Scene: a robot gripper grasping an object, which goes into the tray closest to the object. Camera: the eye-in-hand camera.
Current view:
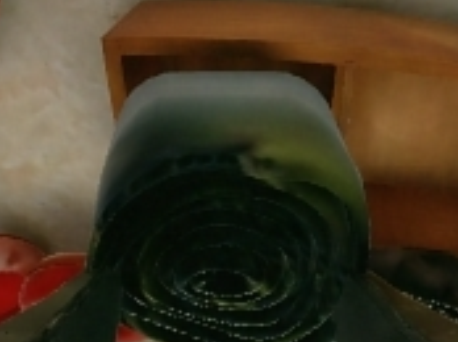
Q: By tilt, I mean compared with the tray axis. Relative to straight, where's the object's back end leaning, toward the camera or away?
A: It's leaning toward the camera.
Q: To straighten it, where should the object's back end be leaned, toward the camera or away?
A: It should be leaned away from the camera.
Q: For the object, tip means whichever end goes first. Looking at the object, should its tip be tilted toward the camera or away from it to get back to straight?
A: toward
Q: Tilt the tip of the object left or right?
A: Right
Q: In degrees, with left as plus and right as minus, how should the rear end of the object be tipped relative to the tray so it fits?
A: +8°
